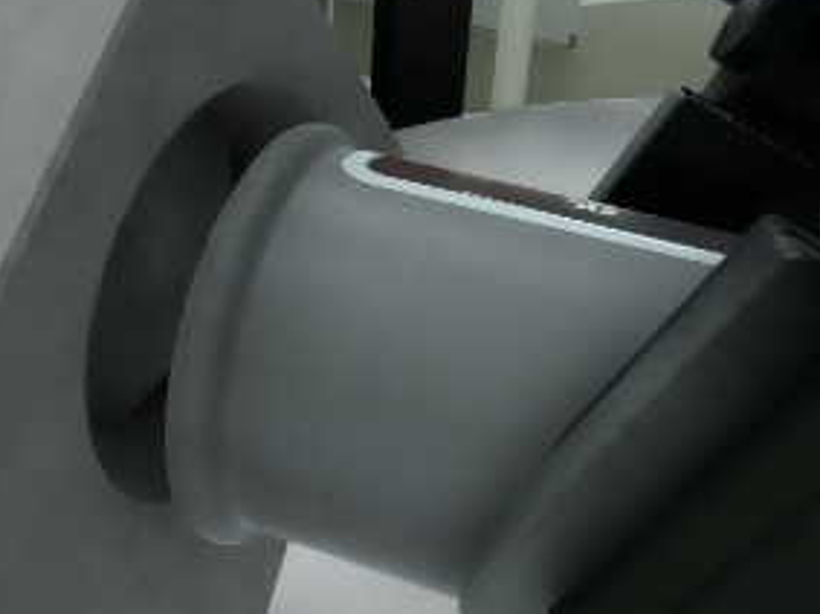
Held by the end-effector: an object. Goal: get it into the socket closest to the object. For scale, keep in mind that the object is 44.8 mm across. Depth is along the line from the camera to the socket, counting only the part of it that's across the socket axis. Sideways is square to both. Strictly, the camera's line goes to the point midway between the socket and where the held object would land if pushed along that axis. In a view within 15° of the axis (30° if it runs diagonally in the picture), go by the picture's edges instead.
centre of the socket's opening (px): (237, 283)
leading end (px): (274, 314)
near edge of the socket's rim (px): (113, 240)
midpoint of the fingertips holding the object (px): (557, 475)
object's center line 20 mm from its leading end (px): (447, 367)
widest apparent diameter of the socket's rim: 441 px
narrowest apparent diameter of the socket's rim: 209 px
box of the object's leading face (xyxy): [155, 123, 346, 528]
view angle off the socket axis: 62°
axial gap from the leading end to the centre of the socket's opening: 3.3 mm
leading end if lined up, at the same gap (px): (263, 291)
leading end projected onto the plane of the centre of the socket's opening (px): (249, 306)
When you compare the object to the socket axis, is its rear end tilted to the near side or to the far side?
far side
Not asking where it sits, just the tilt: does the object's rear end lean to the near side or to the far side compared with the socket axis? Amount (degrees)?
far side, 3°
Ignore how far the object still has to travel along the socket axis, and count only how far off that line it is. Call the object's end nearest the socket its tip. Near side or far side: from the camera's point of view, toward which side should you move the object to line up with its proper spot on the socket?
Near side
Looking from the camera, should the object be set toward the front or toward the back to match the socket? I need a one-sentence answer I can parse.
It should be set toward the front.
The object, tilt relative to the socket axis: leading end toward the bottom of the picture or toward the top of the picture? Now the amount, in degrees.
down, 1°
